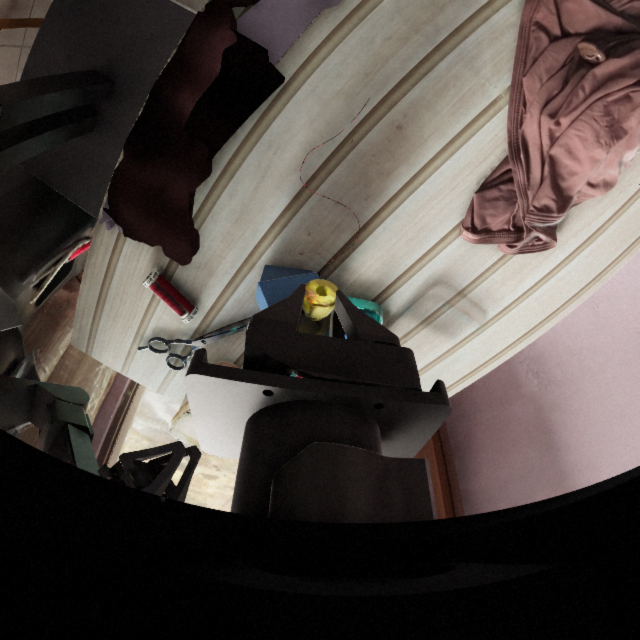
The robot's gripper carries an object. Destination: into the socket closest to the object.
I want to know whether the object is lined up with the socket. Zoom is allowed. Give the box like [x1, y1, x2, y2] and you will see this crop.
[250, 260, 360, 370]
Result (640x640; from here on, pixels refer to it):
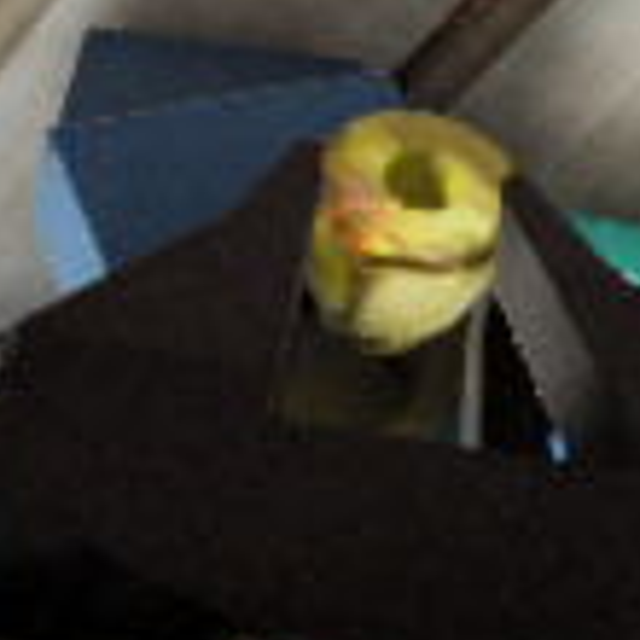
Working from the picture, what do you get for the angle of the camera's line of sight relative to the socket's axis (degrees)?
37°
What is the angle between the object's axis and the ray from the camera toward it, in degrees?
39°
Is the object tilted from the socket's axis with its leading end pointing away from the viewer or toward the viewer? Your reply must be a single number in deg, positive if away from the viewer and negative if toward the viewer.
0
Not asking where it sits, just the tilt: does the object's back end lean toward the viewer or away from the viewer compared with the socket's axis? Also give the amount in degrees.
0°
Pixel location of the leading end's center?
(373, 309)
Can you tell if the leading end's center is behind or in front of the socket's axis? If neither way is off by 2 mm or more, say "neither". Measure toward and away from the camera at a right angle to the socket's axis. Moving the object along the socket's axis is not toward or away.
behind
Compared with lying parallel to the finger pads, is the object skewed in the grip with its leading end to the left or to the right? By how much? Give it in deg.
left, 5°
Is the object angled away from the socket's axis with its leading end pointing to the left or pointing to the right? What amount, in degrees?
right, 2°
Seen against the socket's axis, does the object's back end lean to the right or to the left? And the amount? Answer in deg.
left, 2°
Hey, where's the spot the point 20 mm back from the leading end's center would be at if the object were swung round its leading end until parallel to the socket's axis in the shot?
(421, 201)
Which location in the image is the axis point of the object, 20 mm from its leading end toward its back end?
(416, 198)
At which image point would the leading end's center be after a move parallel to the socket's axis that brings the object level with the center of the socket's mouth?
(365, 328)
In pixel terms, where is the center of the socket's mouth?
(321, 337)
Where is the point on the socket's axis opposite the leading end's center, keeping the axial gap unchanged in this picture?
(329, 318)
